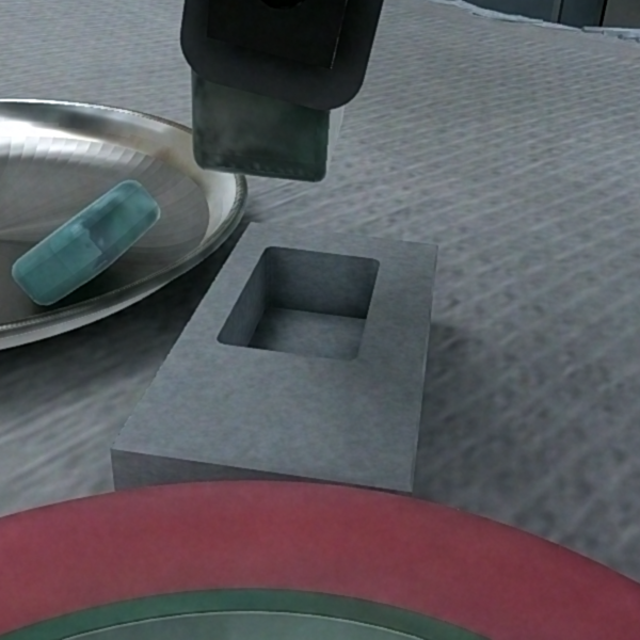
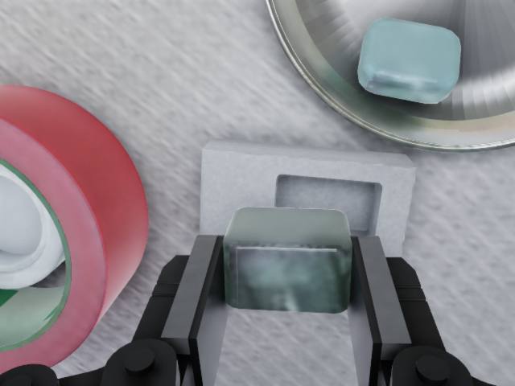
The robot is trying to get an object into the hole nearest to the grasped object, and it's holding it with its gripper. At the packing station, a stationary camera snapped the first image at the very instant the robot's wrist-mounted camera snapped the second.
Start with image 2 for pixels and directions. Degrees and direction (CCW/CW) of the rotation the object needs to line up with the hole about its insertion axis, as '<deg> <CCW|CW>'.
4 CW

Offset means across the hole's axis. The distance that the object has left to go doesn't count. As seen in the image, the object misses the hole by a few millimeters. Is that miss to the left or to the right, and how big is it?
To the left, 12 mm

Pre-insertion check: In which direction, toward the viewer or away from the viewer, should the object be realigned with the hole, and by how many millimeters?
Away from the viewer, 5 mm

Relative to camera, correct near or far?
Far
